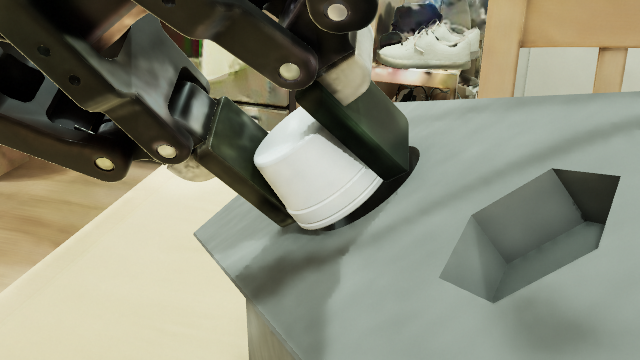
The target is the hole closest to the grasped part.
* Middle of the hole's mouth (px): [365, 187]
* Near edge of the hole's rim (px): [380, 204]
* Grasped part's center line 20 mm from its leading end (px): [301, 136]
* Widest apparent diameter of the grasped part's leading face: 116 px
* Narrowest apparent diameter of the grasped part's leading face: 44 px
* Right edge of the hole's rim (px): [416, 147]
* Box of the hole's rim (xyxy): [314, 146, 419, 231]
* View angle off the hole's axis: 71.2 degrees
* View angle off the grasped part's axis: 67.8 degrees
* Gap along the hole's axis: 3.4 mm
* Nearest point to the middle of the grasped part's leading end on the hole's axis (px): [358, 178]
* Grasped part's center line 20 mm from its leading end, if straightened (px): [301, 133]
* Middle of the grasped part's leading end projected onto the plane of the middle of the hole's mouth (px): [351, 197]
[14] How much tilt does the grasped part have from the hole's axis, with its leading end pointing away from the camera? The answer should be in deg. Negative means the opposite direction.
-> 4.5
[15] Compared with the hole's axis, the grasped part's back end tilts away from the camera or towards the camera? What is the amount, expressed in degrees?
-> Towards, 4.5 degrees
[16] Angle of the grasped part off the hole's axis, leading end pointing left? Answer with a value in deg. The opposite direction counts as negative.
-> -1.2
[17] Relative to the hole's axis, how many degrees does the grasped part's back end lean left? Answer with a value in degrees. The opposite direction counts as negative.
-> 1.2
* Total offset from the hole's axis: 4.9 mm
